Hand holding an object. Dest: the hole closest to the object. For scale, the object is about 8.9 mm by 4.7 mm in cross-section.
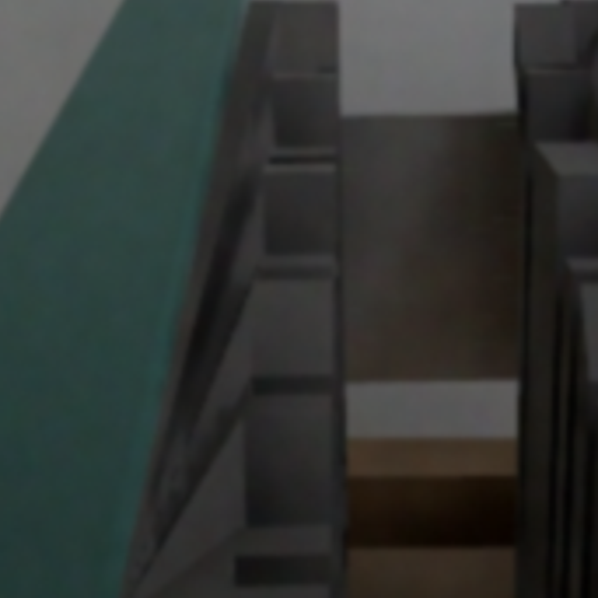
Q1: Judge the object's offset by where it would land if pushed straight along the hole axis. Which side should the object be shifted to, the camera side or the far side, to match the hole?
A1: The camera side, 2 mm.

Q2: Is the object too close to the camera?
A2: No.

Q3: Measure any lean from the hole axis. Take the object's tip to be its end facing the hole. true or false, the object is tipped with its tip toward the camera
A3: false

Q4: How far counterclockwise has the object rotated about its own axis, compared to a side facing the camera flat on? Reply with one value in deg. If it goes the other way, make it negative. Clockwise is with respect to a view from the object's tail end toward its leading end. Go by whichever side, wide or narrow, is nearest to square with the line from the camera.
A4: 2

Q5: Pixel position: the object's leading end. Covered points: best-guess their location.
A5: (419, 347)

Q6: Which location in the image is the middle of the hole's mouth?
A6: (420, 511)

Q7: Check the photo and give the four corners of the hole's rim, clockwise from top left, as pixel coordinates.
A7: (310, 476), (525, 475), (535, 547), (308, 548)

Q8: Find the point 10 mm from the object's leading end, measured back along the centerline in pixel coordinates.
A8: (420, 156)

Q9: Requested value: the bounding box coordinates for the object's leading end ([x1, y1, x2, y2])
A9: [317, 312, 525, 383]

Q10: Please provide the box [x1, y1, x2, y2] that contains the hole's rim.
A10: [308, 475, 535, 548]

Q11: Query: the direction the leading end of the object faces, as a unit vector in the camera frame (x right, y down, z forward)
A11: [0.00, 0.79, 0.61]

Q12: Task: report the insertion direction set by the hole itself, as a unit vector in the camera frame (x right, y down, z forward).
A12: [-0.01, 0.88, 0.48]

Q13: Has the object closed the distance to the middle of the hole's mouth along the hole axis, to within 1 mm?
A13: No

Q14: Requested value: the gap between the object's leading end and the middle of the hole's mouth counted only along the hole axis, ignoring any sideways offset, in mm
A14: 7 mm

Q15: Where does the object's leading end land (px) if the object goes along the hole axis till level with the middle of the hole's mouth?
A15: (417, 482)

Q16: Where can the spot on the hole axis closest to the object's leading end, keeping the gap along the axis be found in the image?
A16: (422, 374)

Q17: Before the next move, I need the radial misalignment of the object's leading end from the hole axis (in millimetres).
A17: 2 mm
